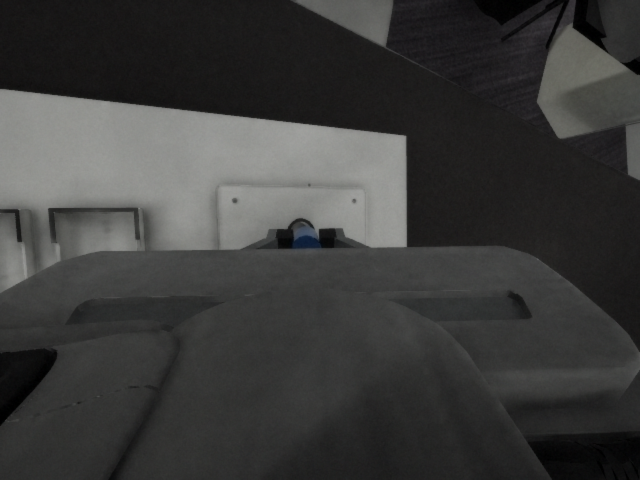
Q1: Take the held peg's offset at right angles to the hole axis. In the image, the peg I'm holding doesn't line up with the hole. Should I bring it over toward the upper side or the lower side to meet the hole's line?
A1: upper
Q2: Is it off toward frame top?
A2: No
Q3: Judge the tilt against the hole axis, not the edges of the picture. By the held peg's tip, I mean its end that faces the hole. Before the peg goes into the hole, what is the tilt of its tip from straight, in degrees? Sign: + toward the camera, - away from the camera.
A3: -21°
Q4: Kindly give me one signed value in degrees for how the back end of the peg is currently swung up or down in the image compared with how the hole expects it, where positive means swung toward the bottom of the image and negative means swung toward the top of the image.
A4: +8°
